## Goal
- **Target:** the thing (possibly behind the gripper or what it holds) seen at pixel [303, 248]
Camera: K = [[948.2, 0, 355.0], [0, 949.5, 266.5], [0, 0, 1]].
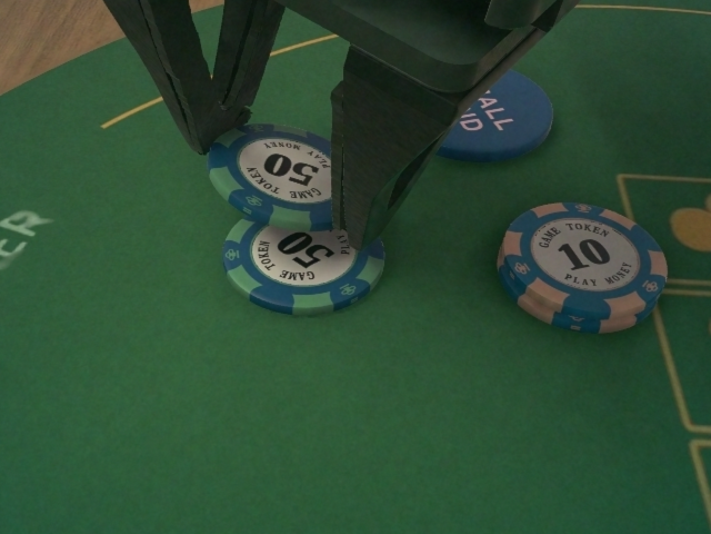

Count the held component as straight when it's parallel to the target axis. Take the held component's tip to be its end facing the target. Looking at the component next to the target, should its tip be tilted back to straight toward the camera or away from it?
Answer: Its tip should be tilted back away from the camera.
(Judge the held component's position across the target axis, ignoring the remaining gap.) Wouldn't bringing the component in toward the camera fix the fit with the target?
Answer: Yes
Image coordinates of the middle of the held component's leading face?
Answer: (287, 180)
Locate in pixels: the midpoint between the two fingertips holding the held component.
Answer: (287, 186)
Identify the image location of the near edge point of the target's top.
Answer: (304, 307)
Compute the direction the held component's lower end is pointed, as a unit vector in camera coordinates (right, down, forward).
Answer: [-0.27, 0.74, 0.62]
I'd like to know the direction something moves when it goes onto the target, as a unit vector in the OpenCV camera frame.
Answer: [-0.04, 0.73, 0.68]
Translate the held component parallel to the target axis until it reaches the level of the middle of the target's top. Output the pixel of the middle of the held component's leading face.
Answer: (288, 220)
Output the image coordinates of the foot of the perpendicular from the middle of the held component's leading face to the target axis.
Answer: (303, 208)
